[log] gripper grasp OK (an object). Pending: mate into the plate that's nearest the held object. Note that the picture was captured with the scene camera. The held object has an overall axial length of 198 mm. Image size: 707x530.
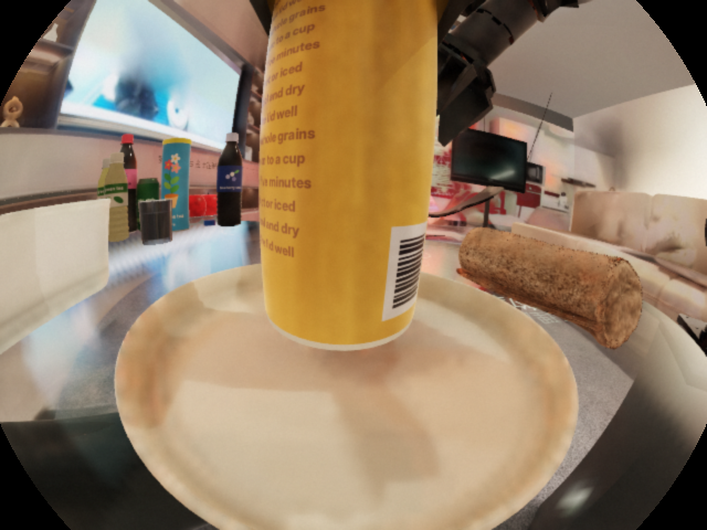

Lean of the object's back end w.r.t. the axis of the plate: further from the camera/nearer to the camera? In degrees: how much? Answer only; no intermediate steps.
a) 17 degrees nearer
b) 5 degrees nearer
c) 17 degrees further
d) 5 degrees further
b

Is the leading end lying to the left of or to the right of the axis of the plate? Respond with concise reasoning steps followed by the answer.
Leading end at (339, 305), plate at (345, 314)
Gap along the axis ≈ 4.5 mm
Pushed straight in, it lands at (339, 314)
Its miss has a component of 5.6 px to the left
Scale that way ≈ 2.2 px/mm
Offset = 5.6 / 2.2 = 2.5 mm
Final answer: left

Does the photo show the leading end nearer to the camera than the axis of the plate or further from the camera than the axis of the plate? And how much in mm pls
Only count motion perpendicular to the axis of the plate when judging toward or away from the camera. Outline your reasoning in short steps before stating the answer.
Leading end at (339, 305), plate at (345, 314)
Gap along the axis ≈ 4.5 mm
Pushed straight in, it lands at (339, 314)
Its miss has a component of 0.8 px nearer to the camera
Scale that way ≈ 0.94 px/mm
Offset = 0.8 / 0.94 = 0.9 mm
Final answer: nearer, 0.9 mm

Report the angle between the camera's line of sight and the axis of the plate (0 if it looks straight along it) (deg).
65 degrees

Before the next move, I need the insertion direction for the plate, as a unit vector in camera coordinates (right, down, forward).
[-0.06, 0.97, 0.25]
